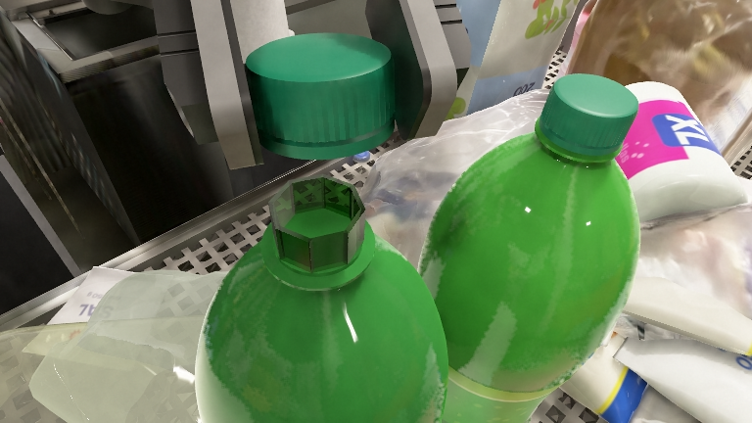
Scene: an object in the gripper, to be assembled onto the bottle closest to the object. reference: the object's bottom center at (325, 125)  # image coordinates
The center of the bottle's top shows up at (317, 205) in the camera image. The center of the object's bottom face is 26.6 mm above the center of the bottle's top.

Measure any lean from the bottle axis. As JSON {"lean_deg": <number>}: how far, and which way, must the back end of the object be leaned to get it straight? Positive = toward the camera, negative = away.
{"lean_deg": 9}
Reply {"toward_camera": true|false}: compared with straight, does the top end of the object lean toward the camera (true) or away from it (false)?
{"toward_camera": false}
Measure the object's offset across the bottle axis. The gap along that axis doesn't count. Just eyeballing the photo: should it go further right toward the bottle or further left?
It should go further left.
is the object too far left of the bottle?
no
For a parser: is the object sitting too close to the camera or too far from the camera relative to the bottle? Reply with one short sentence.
It is too close to the camera.
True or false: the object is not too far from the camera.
True
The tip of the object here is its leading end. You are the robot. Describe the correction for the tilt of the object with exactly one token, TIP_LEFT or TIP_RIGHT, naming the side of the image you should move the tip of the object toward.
TIP_LEFT
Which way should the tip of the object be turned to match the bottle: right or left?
Left
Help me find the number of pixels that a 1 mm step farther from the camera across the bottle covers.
2.6
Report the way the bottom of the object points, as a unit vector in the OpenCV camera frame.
[0.02, 0.80, 0.60]
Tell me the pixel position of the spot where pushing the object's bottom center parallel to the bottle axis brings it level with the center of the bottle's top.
(328, 207)
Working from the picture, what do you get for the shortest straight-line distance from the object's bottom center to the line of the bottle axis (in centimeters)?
0.3 cm
